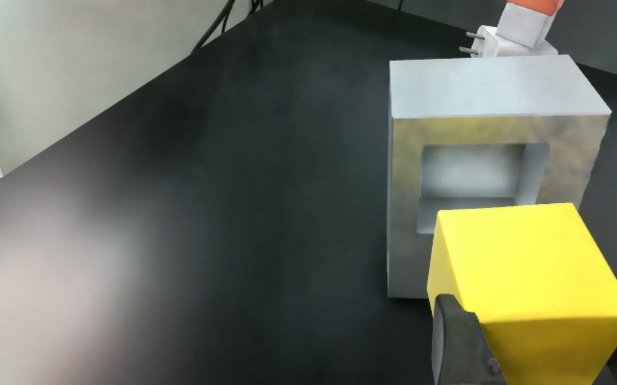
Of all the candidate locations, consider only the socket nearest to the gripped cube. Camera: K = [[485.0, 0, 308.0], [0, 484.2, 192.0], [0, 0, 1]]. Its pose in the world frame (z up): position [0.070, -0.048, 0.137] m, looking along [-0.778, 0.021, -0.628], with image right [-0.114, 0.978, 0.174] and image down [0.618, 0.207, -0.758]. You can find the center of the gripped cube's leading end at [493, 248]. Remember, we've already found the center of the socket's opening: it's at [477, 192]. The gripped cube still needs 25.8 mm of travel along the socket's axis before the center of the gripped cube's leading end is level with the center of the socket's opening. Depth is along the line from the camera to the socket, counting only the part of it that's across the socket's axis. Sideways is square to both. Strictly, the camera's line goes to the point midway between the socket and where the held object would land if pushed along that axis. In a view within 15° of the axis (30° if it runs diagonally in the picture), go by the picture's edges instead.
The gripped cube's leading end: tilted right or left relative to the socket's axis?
Left

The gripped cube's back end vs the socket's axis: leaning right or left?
Right

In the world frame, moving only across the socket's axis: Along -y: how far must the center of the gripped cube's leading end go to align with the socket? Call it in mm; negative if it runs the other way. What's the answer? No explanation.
0

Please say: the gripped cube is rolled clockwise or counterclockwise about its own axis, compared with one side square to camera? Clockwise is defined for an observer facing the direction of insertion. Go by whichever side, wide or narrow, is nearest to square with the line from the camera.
Clockwise

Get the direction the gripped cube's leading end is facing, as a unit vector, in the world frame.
[-0.99, -0.13, 0.06]

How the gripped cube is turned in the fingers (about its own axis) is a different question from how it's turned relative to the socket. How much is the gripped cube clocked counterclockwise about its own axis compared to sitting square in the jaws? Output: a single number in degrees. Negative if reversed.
1

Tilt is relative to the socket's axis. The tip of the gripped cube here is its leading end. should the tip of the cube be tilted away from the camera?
yes

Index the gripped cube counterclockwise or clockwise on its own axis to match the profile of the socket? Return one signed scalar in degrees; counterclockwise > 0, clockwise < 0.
1

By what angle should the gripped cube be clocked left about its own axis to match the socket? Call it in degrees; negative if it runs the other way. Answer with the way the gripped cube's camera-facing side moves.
1

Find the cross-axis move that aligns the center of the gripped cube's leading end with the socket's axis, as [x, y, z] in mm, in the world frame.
[0.0, -0.2, -0.1]

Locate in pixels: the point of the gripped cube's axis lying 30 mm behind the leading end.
[528, 345]

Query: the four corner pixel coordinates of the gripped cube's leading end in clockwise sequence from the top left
[437, 208], [574, 200], [540, 282], [425, 287]

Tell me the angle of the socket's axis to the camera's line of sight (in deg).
39 degrees

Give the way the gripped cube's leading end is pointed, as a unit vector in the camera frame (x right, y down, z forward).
[0.00, -0.68, 0.73]

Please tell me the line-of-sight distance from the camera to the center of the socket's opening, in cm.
16.6 cm

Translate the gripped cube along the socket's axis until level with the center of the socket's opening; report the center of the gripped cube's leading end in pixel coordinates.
[478, 191]

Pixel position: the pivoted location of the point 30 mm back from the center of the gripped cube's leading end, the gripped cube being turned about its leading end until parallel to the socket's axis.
[516, 338]

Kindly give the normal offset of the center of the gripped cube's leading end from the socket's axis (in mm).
0 mm

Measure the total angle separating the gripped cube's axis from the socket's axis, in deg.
8 degrees
